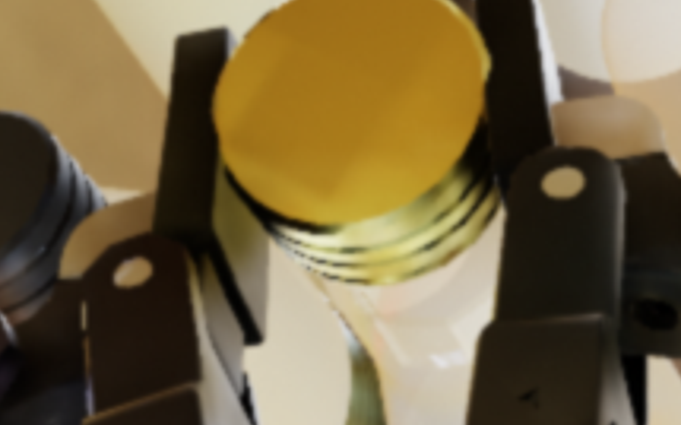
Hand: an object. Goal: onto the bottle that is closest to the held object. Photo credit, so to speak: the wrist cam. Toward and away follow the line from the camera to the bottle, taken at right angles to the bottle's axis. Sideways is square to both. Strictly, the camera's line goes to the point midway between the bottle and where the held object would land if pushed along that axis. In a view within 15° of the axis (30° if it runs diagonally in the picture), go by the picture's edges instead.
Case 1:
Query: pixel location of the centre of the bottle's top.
(428, 235)

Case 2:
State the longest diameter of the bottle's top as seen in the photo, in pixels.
230 px

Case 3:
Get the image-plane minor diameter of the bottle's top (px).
188 px

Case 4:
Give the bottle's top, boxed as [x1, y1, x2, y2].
[318, 140, 541, 338]

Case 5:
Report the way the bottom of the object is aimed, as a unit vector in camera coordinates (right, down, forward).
[0.18, 0.47, 0.87]

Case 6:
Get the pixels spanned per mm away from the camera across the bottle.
5.9

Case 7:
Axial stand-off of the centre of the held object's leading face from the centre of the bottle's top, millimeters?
22.6 mm

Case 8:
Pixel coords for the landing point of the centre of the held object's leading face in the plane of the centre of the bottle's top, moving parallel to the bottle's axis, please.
(432, 246)

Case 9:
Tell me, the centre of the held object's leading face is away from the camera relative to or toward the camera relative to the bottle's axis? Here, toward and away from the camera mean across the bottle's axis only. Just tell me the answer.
Toward

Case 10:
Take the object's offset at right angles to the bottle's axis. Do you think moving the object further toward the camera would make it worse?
Yes

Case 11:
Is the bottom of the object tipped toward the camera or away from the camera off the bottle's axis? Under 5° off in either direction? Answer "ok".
Away

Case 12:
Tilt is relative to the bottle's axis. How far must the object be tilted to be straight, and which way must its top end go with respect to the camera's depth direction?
10 degrees, top end away from the camera
